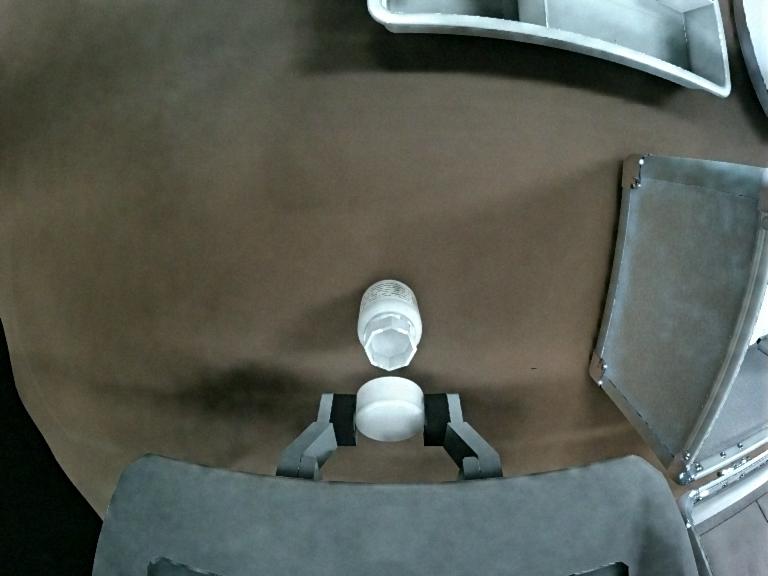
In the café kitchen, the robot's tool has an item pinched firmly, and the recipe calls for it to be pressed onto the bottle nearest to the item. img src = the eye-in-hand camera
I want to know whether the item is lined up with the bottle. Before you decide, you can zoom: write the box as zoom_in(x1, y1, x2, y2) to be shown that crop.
zoom_in(320, 300, 480, 460)
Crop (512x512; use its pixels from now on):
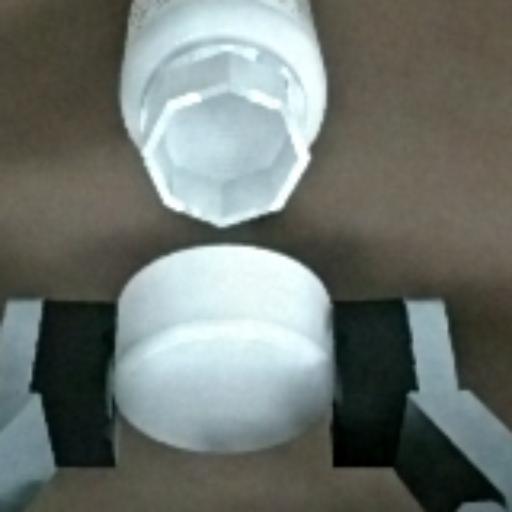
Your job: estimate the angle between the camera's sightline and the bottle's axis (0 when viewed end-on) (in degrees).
30°
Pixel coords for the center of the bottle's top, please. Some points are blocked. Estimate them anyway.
(226, 156)
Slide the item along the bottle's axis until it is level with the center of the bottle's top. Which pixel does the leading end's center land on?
(222, 246)
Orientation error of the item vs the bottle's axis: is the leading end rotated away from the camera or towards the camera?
towards
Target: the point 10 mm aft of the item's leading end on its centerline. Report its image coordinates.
(224, 372)
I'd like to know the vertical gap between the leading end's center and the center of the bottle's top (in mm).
17.1 mm
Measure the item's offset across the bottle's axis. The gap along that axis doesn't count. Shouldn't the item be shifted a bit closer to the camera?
Yes
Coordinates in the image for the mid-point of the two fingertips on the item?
(225, 322)
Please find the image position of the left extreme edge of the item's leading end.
(118, 316)
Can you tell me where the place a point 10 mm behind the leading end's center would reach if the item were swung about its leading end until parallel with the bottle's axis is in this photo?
(225, 360)
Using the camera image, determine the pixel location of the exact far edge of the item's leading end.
(226, 376)
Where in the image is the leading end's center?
(224, 314)
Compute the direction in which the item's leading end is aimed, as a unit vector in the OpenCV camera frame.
[0.00, -0.54, 0.84]
